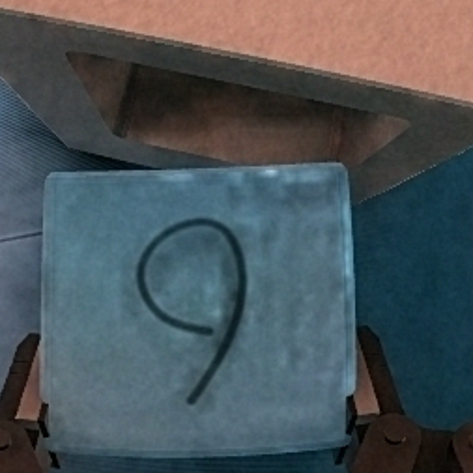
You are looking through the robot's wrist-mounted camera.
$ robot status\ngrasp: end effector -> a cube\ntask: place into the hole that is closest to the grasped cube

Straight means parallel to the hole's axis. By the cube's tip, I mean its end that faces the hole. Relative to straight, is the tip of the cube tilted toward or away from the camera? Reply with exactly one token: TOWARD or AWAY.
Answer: TOWARD

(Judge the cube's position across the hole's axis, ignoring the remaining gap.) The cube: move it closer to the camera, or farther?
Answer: Closer

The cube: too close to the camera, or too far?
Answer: Too far

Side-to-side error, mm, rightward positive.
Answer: -5.6 mm

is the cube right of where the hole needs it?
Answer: no

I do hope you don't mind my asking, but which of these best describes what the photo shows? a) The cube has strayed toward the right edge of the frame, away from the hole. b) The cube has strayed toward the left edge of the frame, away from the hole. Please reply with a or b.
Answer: b

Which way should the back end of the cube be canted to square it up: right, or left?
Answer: It should be canted left.

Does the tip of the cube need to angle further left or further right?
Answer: Further right

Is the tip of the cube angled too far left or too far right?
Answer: Too far left
